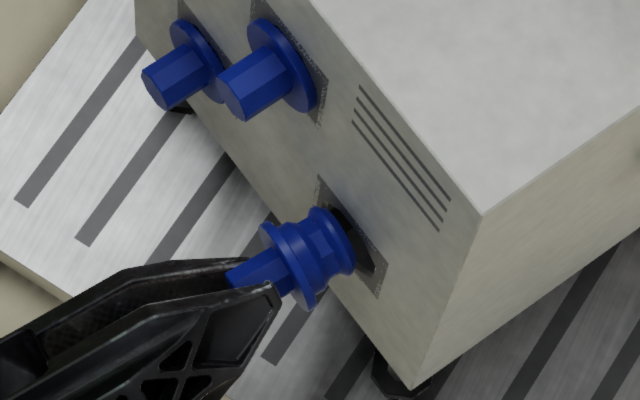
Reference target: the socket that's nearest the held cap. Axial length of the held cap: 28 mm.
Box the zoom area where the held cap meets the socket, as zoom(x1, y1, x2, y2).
zoom(230, 140, 430, 340)
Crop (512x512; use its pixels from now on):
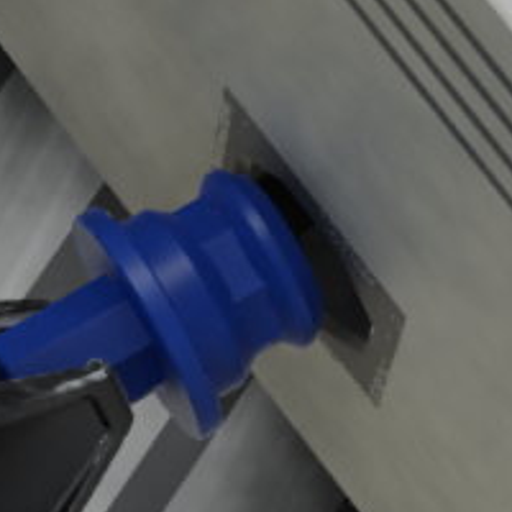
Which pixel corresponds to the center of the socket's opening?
(303, 254)
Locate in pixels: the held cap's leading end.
(283, 245)
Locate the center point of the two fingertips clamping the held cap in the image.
(101, 356)
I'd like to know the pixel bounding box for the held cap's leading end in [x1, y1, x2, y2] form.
[234, 163, 332, 327]
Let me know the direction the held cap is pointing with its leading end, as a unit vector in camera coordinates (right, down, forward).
[0.86, -0.49, 0.17]
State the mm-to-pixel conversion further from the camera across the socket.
2.8
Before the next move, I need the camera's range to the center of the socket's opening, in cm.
47.7 cm
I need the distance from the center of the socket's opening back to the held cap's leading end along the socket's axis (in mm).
3.3 mm
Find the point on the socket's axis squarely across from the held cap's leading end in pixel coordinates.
(274, 274)
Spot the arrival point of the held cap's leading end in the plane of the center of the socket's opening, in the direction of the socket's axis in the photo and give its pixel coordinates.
(312, 225)
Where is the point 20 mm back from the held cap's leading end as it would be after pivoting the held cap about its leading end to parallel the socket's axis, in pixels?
(103, 367)
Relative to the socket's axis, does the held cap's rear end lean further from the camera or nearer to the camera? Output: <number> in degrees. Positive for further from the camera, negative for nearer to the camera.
5
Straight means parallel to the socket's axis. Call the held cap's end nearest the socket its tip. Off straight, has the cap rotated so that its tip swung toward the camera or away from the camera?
Toward the camera
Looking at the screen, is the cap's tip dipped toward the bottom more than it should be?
Yes
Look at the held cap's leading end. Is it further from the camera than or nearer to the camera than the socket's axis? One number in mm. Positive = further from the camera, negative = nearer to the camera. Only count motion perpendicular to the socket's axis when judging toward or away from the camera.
-8.4
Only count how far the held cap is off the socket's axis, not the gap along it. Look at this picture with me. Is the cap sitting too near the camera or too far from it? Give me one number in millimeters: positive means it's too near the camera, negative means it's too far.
+8.4 mm
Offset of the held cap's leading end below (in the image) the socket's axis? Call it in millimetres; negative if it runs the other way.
-1.7
